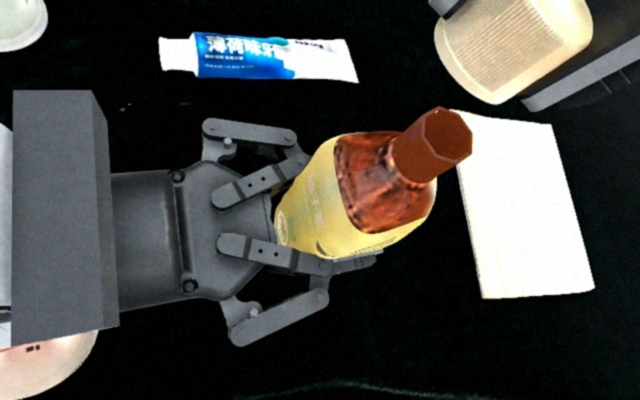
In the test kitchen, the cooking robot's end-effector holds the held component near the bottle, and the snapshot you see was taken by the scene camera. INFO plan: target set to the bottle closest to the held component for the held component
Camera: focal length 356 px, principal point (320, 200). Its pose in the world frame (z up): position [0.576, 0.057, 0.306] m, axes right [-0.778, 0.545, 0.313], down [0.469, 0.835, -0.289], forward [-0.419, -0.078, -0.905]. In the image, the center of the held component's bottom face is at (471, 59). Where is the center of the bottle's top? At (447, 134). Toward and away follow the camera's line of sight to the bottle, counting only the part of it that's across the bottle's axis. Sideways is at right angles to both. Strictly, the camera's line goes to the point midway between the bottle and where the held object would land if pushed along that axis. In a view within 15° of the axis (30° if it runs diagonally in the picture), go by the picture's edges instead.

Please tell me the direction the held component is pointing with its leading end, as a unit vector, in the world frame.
[0.14, -0.07, -0.99]
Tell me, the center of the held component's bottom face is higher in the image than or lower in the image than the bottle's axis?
Higher
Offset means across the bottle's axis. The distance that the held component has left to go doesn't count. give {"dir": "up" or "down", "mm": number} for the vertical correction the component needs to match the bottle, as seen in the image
{"dir": "down", "mm": 14.6}
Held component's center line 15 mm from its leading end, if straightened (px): (511, 22)
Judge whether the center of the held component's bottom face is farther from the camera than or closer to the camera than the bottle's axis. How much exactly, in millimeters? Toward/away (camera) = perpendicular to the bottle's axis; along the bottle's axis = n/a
6.1 mm closer
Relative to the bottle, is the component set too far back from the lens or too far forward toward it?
Too far forward toward the lens, 6.1 mm.
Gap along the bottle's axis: 31.1 mm
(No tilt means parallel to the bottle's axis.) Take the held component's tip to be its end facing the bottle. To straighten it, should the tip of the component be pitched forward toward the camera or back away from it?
The tip should be pitched back away from the camera.
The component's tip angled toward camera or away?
toward
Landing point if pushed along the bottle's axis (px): (414, 112)
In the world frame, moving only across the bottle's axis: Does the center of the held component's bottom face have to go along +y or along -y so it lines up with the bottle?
+y
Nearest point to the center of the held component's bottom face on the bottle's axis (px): (512, 88)
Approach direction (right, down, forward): [-0.31, 0.29, 0.90]
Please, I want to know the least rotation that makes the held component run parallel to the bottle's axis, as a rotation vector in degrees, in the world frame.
[4, 8, 0]
